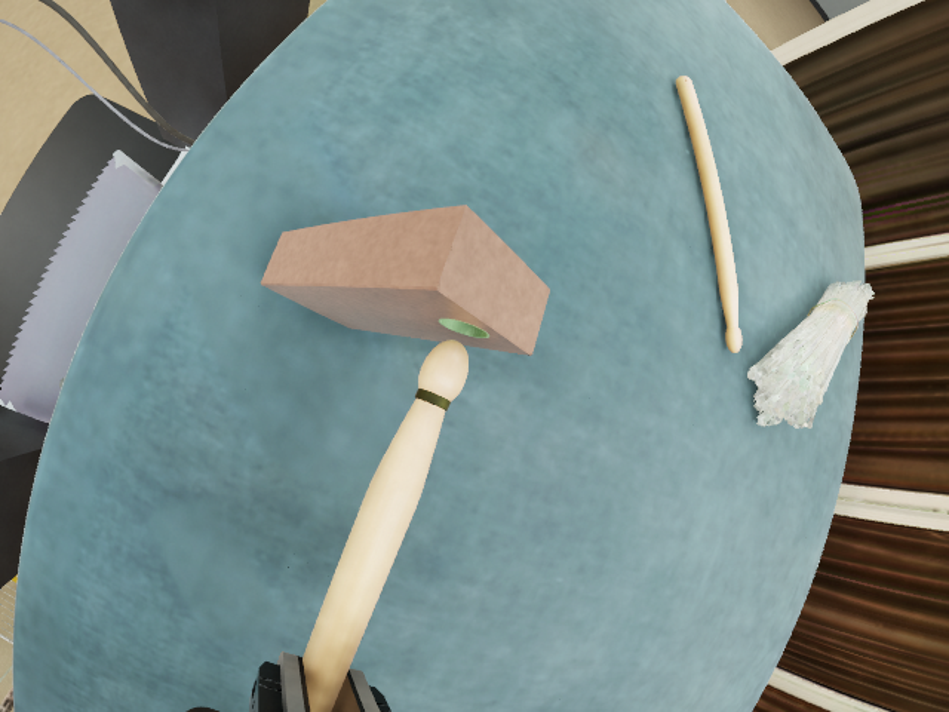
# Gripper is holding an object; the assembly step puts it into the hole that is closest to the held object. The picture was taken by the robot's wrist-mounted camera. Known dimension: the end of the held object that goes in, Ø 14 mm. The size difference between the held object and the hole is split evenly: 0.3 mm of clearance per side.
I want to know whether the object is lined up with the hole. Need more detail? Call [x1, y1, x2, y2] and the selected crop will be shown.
[330, 260, 560, 490]
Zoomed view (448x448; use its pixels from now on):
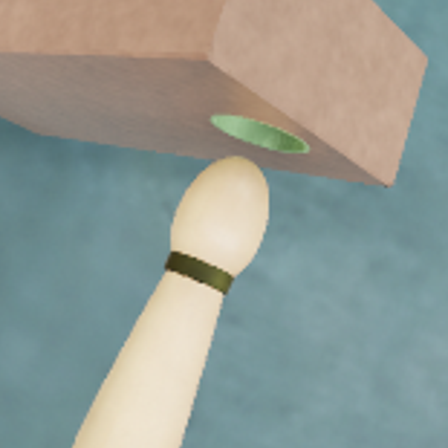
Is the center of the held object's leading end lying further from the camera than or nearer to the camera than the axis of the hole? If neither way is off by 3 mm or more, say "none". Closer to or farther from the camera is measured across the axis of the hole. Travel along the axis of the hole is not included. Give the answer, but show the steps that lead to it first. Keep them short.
Leading end at (246, 160), hole at (259, 134)
Gap along the axis ≈ 3.5 mm
Pushed straight in, it lands at (252, 140)
Its miss has a component of 7.6 px further from the camera
Scale that way ≈ 1.41 px/mm
Offset = 7.6 / 1.41 = 5.4 mm
Answer: Further
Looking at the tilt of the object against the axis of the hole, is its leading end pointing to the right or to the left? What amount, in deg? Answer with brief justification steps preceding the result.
Leading end at (246, 160)
30 mm back along its center line: (172, 336)
If it were straight, that would be at (188, 342)
The difference has a component of 17.4 px to the left
At about 6.5 px/mm, that's 17.4 / 6.5 = 2.7 mm
Its back end leans asin(2.7 / 30) = 5° that way, so its leading end points to the right
Answer: Right, 5 deg
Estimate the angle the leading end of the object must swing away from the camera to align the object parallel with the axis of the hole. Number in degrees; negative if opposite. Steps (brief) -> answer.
If it were straight, the object would be seen about 79° from end-on
It's seen about 77° from end-on
Its back end leans 79 - 77 = 2° nearer to the camera, so its leading end points further from the camera
Answer: -2
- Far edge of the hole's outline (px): (256, 144)
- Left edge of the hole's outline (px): (214, 120)
